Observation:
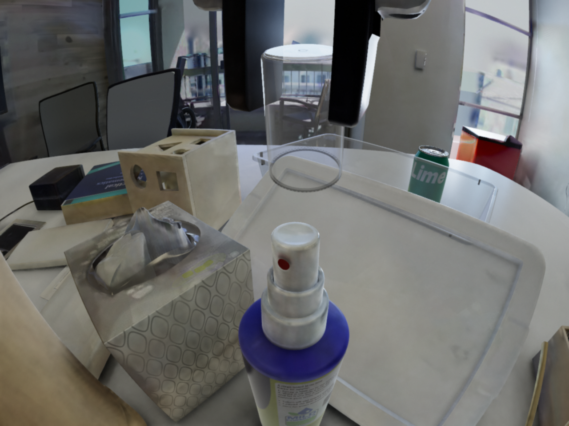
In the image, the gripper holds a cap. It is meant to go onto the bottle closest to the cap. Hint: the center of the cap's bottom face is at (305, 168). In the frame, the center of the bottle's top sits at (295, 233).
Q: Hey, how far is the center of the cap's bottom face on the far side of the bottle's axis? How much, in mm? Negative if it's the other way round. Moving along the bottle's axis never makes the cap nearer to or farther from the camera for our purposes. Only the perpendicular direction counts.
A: 7.3

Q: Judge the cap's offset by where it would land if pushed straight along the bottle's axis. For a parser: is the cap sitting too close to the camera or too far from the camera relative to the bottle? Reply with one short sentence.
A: It is too far from the camera.

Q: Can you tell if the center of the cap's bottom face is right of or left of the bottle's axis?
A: right

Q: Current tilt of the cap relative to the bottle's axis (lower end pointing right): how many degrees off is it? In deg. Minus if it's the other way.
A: 1.8

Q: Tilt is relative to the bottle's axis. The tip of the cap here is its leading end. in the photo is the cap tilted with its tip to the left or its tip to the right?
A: right

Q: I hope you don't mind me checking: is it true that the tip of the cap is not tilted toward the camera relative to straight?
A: Yes

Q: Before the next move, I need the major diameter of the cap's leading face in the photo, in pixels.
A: 73 px

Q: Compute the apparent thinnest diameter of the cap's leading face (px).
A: 43 px

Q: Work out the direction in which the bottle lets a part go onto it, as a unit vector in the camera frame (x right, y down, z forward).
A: [0.01, 0.86, 0.51]

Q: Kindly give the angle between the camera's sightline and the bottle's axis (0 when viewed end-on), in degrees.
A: 55.1°

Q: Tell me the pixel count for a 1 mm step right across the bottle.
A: 3.1

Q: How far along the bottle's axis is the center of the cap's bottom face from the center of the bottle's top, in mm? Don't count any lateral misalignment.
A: 19.8 mm

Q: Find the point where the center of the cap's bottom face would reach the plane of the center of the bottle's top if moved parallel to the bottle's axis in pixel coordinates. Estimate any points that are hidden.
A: (303, 221)

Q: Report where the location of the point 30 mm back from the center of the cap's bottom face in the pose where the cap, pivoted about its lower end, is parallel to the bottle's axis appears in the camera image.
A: (307, 71)
